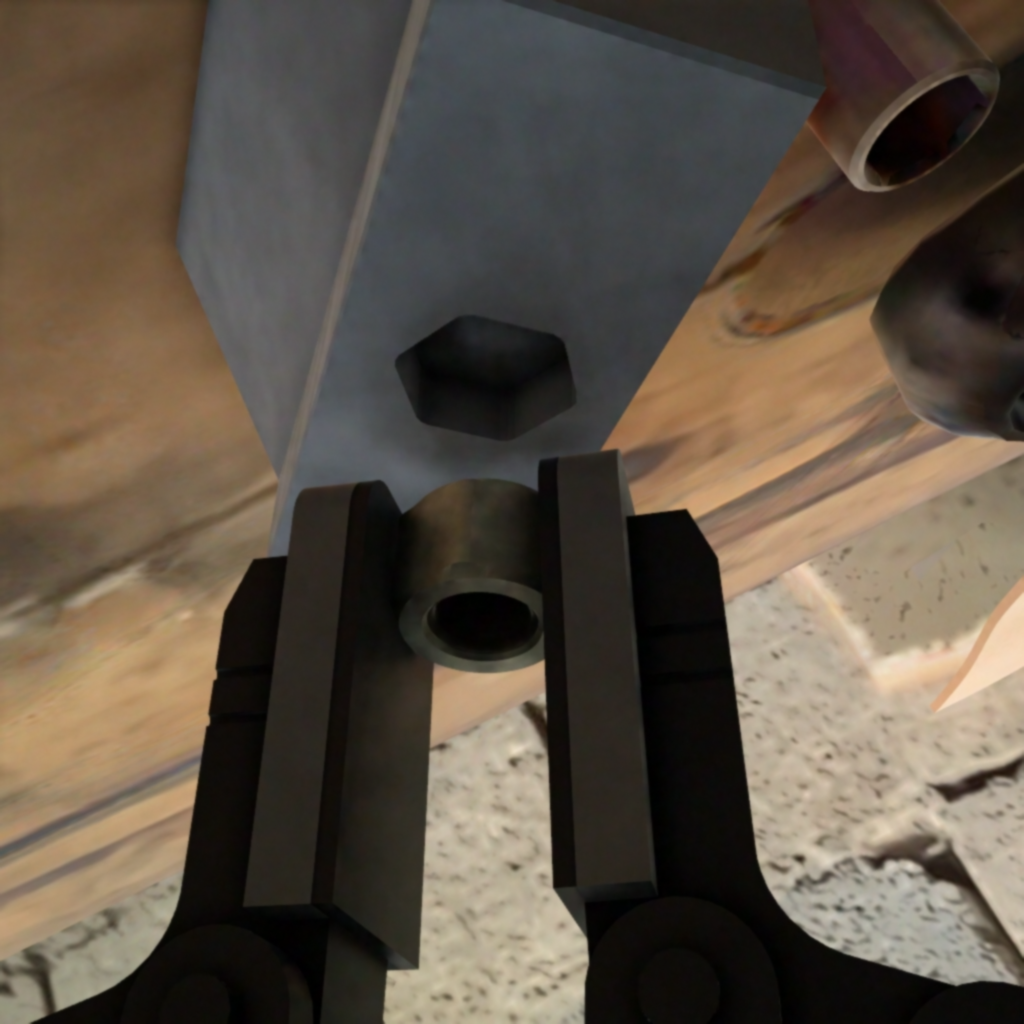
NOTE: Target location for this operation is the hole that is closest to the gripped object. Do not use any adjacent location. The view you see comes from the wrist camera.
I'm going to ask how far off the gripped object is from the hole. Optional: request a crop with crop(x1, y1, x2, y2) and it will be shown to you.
crop(260, 100, 820, 660)
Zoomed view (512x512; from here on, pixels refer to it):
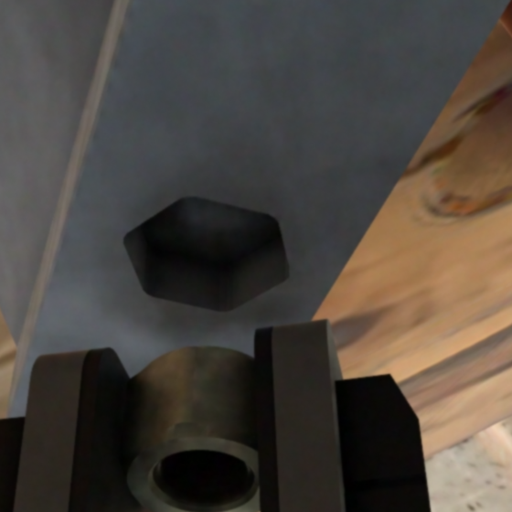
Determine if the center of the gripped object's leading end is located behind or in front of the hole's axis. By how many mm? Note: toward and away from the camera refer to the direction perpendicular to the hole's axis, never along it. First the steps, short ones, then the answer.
Leading end at (208, 393), hole at (208, 257)
Gap along the axis ≈ 11.0 mm
Pushed straight in, it lands at (211, 309)
Its miss has a component of 51.9 px away from the viewer
Scale that way ≈ 6.2 px/mm
Offset = 51.9 / 6.2 = 8.4 mm
Answer: 8.4 mm behind
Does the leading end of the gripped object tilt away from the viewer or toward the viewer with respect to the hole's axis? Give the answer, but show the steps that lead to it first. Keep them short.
If it were straight, the gripped object would be seen about 55° from end-on
It's seen about 51° from end-on
Its back end leans 55 - 51 = 4° toward the viewer, so its leading end points away from the viewer
Answer: away
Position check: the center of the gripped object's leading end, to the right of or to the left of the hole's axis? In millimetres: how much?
0.6 mm right
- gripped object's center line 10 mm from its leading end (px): (203, 474)
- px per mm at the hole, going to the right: 9.8
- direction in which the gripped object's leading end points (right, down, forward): [0.03, -0.76, 0.64]
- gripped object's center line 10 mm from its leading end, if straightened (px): (204, 478)
